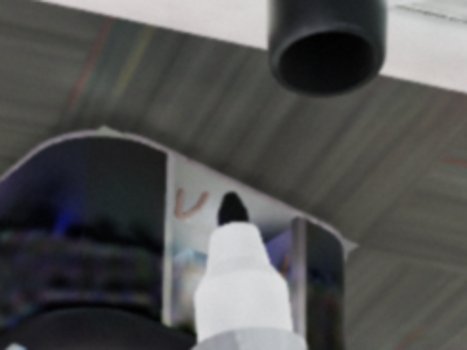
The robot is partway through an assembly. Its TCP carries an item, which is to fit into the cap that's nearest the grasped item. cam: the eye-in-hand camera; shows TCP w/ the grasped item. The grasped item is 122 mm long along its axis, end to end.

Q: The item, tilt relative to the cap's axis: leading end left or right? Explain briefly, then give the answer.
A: Leading end at (230, 193)
20 mm back along its center line: (243, 324)
If it were straight, that would be at (228, 323)
The difference has a component of 15.3 px right
At about 7.61 px/mm, that's 15.3 / 7.61 = 2.0 mm
Its rear end leans asin(2.0 / 20) = 6° that way, so its leading end points left
So: Left

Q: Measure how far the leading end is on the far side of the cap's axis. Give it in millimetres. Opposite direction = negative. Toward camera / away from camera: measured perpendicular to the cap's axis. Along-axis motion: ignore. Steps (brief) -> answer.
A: Leading end at (230, 193), cap at (327, 63)
Gap along the axis ≈ 19.1 mm
Pushed straight in, it lands at (232, 77)
Its miss has a component of 9.3 px to the far side
Scale that way ≈ 4.55 px/mm
Offset = 9.3 / 4.55 = 2.0 mm
So: 2.0

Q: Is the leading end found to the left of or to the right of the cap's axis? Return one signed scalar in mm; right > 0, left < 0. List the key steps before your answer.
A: Leading end at (230, 193), cap at (327, 63)
Gap along the axis ≈ 19.1 mm
Pushed straight in, it lands at (232, 77)
Its miss has a component of 95.1 px left
Scale that way ≈ 7.24 px/mm
Offset = 95.1 / 7.24 = 13.1 mm
So: -13.1
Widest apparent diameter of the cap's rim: 99 px
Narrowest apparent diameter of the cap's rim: 62 px
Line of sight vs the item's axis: 59°
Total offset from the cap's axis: 13.3 mm
